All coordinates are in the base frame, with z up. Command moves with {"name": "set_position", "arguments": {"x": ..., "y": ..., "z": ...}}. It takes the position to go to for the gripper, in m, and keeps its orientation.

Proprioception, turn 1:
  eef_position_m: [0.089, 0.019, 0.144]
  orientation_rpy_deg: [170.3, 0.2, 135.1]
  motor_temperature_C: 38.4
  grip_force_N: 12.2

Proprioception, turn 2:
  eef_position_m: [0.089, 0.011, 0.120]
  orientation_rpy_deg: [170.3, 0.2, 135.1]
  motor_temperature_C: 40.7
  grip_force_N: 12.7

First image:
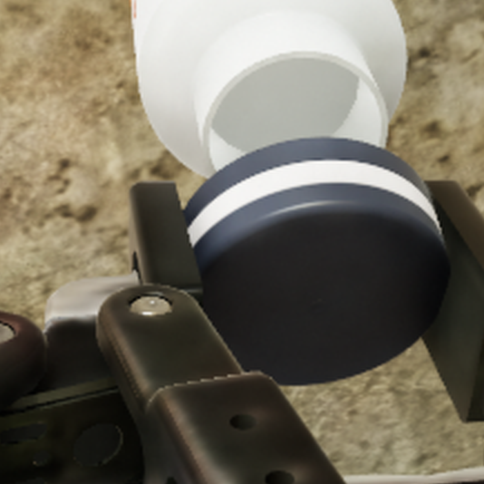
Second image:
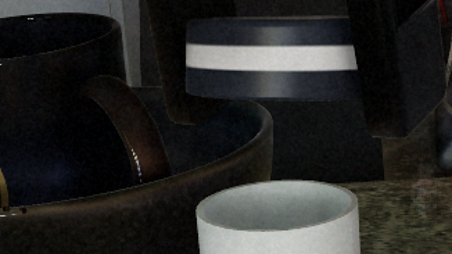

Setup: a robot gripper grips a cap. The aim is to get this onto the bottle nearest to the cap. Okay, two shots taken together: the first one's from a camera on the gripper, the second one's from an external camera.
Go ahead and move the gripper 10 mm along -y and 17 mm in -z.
{"name": "set_position", "arguments": {"x": 0.089, "y": 0.001, "z": 0.103}}
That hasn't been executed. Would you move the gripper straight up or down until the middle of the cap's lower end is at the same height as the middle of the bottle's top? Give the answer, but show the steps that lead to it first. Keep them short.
Now at [0.089, 0.011, 0.120]
Move by [0.000, 0.000, -0.022]
x: 0.089 + 0.000 = 0.089
y: 0.011 + 0.000 = 0.011
z: 0.120 - 0.022 = 0.098
Answer: {"name": "set_position", "arguments": {"x": 0.089, "y": 0.011, "z": 0.098}}
